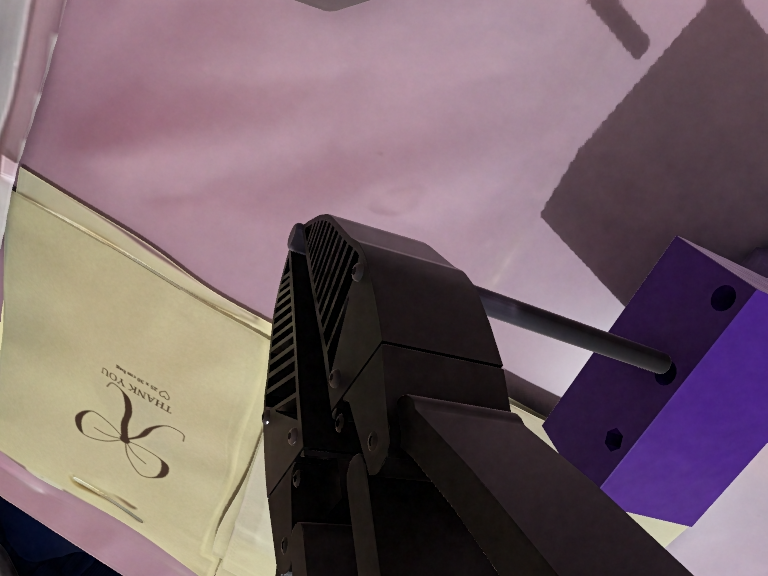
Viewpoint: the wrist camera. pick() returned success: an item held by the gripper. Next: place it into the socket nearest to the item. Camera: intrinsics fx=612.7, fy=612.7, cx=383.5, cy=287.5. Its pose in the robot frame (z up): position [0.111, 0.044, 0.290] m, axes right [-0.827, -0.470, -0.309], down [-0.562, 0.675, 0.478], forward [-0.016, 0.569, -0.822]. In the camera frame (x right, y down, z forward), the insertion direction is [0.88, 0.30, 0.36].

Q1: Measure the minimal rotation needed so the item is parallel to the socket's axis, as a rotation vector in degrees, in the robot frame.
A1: [0, 1, 0]
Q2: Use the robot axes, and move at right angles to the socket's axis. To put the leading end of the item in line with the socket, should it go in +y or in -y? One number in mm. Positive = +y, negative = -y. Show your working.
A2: Move down in the image ≈ 2.8 mm, along [-0.25, 0.81, 0.53]
Move away from the camera ≈ 3.2 mm, along [0.35, 0.58, -0.73]
y: 2.8 × 0.81 + 3.2 × 0.58 = 4.1 mm
Final answer: 4.1
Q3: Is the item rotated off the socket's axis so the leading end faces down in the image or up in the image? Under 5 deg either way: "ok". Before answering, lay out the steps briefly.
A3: Leading end at (663, 363)
50 mm back along its center line: (553, 325)
If it were straight, that would be at (553, 323)
The difference has a component of 2.0 px down in the image
At about 3.08 px/mm, that's 2.0 / 3.08 = 0.6 mm
Its rear end leans asin(0.6 / 50) = 1° that way, so its leading end points up in the image
Final answer: ok
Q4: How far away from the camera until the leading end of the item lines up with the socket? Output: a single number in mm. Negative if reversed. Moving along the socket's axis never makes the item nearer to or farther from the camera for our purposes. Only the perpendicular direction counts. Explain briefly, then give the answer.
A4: Leading end at (663, 363), socket at (665, 372)
Gap along the axis ≈ 5.8 mm
Pushed straight in, it lands at (674, 367)
Its miss has a component of 7.2 px toward the camera
Scale that way ≈ 2.26 px/mm
Offset = 7.2 / 2.26 = 3.2 mm
Final answer: 3.2
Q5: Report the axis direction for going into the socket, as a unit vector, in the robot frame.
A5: [-0.90, 0.00, -0.43]
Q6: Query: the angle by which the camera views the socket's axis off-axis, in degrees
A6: 43 deg
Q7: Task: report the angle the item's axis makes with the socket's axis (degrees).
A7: 1 deg
